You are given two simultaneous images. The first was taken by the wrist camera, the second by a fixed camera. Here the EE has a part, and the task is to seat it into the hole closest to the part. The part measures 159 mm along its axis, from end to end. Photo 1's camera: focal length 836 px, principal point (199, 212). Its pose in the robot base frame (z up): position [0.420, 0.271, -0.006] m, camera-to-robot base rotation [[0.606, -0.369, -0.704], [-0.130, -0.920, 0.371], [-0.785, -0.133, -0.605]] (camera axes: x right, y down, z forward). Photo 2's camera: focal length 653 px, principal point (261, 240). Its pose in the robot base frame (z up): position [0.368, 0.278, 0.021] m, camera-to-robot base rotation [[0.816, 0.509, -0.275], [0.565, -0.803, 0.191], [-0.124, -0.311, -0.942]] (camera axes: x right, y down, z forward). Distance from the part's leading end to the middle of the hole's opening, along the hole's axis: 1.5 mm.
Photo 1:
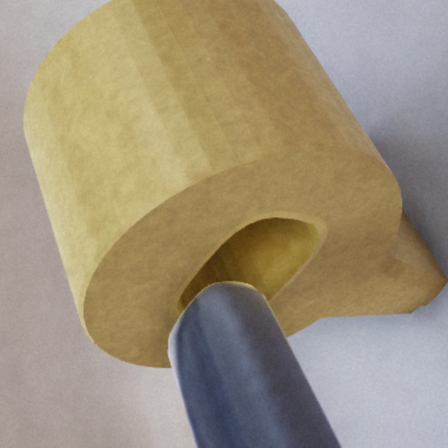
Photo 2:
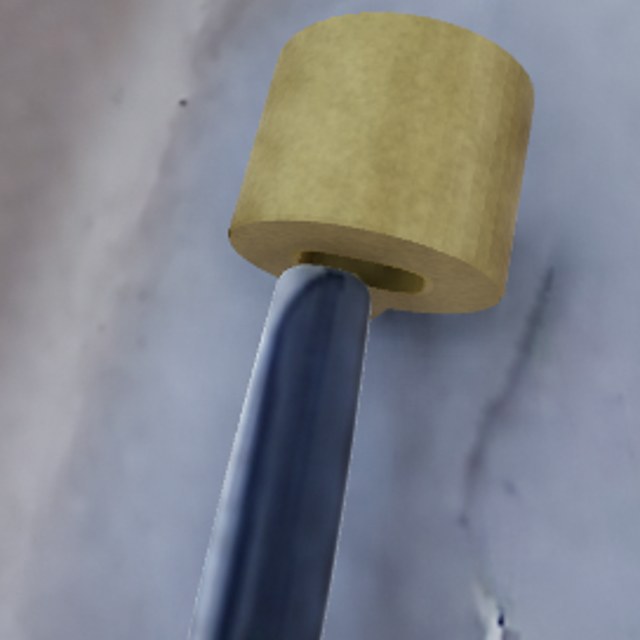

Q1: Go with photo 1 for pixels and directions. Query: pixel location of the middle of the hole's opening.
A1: (247, 273)

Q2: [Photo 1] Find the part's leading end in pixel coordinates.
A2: (206, 302)

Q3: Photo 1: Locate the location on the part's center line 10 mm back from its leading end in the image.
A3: (237, 380)

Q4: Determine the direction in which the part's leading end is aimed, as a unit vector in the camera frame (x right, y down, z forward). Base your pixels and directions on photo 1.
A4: [-0.31, -0.71, 0.64]

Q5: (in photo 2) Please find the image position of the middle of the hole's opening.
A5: (359, 272)

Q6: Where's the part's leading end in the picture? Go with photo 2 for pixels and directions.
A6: (328, 269)

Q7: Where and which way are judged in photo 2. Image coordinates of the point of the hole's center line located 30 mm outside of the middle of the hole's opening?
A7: (308, 502)

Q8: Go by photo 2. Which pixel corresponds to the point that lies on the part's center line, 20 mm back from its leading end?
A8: (297, 424)

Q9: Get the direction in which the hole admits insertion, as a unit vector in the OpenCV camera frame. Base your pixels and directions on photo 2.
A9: [0.25, -0.93, 0.27]

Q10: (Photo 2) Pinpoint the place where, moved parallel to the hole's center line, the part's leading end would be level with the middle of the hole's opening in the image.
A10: (331, 259)

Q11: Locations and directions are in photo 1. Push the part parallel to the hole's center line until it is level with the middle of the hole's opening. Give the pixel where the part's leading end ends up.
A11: (201, 292)

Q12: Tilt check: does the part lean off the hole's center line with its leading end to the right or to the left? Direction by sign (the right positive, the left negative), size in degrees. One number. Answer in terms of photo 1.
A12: 0

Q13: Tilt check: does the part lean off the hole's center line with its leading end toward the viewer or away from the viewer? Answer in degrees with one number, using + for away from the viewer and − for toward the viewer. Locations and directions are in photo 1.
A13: 4

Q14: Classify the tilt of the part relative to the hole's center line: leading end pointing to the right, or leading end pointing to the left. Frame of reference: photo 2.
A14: left

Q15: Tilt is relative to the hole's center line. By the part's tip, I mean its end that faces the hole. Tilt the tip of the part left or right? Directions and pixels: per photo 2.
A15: Right

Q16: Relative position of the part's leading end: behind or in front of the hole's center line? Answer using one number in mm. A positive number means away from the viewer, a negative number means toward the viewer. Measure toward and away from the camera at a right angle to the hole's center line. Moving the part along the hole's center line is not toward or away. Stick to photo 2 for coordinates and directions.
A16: -3.6

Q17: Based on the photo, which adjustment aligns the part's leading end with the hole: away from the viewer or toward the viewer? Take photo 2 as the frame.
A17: away
